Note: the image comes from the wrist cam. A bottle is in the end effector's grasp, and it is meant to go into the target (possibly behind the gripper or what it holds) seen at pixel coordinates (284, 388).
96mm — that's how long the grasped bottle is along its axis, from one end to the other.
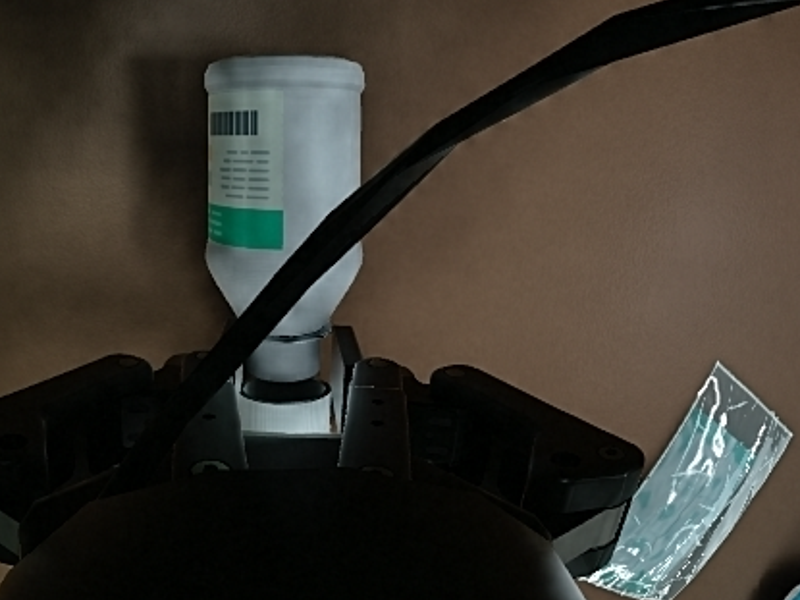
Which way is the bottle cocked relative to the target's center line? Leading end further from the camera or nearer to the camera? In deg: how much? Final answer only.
further, 5°

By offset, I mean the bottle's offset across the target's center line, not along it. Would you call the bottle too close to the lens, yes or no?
No

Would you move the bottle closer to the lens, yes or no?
Yes

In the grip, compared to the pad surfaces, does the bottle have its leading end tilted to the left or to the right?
right

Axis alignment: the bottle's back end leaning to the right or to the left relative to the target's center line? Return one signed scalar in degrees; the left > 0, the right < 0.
0
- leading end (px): [283, 368]
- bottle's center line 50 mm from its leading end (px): [284, 215]
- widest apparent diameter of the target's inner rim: 81 px
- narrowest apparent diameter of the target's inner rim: 27 px
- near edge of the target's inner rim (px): [284, 402]
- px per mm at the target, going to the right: 3.1
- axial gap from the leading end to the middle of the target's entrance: 5.7 mm
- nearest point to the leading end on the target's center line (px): [284, 371]
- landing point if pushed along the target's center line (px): [282, 385]
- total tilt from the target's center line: 5°
